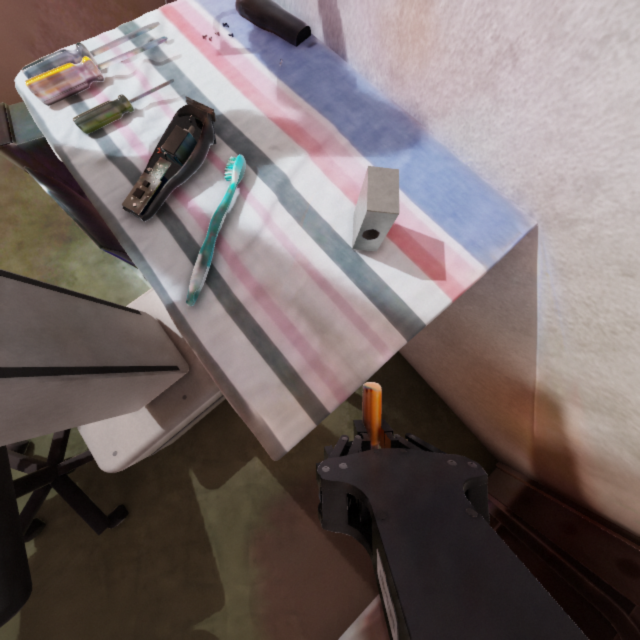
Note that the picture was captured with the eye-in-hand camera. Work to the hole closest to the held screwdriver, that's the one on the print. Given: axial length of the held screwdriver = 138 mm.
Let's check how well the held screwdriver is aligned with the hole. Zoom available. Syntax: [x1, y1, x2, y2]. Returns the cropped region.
[200, 90, 570, 460]
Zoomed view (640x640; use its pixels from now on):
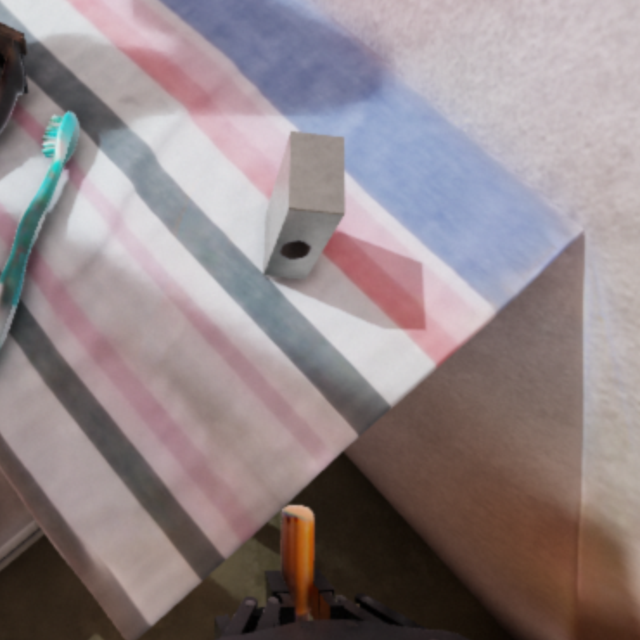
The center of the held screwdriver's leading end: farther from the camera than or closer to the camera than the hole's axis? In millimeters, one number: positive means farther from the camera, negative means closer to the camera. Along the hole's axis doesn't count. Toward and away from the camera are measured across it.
-2.0
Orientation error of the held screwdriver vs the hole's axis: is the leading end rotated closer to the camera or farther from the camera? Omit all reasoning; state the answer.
closer
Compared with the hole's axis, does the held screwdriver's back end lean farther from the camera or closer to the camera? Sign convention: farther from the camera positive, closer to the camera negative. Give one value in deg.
15
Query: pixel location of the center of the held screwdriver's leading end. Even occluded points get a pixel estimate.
(297, 507)
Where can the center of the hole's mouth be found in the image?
(295, 250)
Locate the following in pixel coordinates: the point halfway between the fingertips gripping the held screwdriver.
(293, 588)
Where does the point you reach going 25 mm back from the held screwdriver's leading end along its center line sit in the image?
(297, 559)
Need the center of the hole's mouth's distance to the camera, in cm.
22.1 cm
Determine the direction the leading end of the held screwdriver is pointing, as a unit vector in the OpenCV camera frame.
[-0.01, -1.00, -0.04]
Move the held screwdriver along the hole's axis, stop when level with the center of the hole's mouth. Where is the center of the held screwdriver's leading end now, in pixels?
(301, 247)
